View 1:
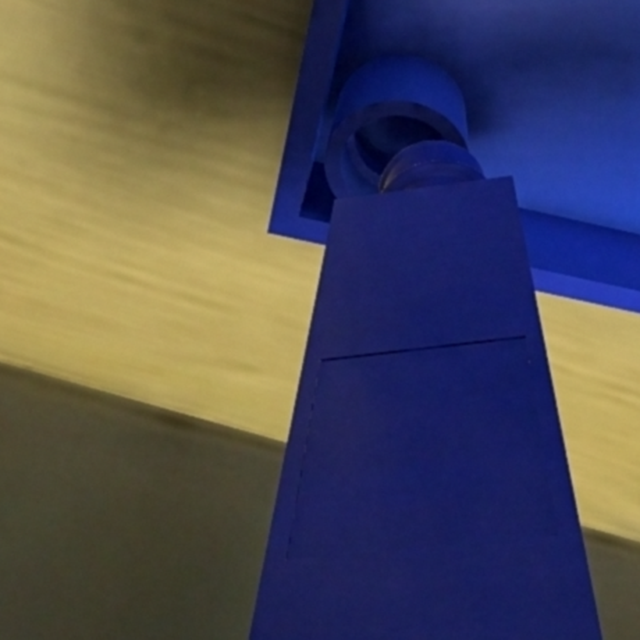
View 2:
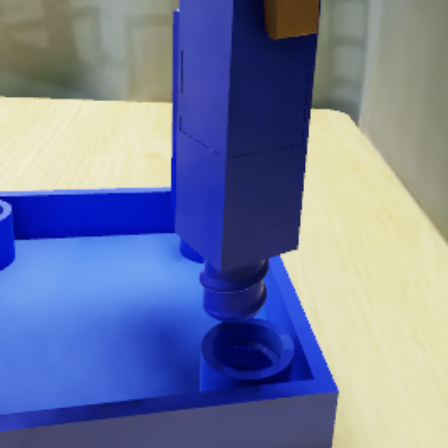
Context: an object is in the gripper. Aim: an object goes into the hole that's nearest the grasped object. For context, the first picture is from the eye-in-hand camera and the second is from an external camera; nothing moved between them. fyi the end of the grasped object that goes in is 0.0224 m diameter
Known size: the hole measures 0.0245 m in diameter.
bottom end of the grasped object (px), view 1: [434, 182]
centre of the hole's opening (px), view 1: [397, 166]
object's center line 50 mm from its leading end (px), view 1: [437, 367]
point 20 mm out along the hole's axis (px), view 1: [393, 218]
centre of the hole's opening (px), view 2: [247, 346]
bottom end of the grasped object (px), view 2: [232, 305]
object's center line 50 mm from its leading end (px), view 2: [239, 170]
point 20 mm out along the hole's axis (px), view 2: [251, 295]
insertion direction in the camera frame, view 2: [-0.07, 0.95, 0.32]
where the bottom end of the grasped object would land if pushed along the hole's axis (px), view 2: [230, 334]
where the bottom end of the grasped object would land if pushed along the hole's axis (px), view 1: [433, 153]

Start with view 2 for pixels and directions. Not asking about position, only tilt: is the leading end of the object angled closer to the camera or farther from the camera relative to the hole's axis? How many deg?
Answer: 0 deg

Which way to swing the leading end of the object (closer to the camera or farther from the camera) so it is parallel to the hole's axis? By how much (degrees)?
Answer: 0 deg

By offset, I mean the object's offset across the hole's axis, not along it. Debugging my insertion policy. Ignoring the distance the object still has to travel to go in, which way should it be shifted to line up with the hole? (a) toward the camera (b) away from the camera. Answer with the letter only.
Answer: a

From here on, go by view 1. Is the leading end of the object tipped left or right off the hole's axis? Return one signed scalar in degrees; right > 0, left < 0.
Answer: 0
